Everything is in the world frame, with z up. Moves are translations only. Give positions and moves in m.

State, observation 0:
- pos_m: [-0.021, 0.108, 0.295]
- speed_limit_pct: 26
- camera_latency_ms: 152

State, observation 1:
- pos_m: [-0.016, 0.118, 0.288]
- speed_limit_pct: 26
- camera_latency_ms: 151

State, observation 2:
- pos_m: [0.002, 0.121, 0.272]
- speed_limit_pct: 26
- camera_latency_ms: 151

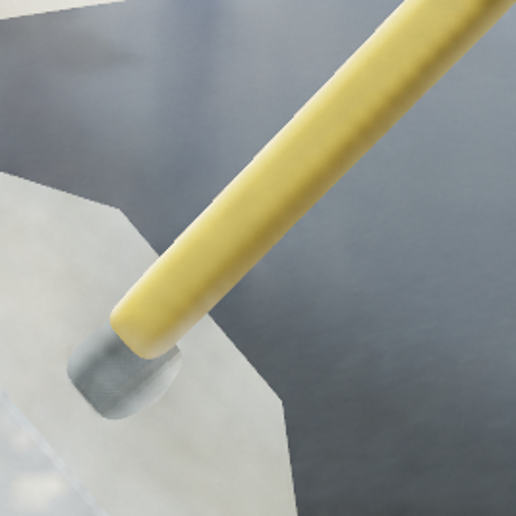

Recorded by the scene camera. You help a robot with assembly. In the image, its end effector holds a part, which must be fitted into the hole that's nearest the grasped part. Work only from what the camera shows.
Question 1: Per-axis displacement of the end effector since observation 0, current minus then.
[0.023, 0.013, -0.023]

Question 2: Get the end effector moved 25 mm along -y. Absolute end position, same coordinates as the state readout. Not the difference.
[0.002, 0.096, 0.272]
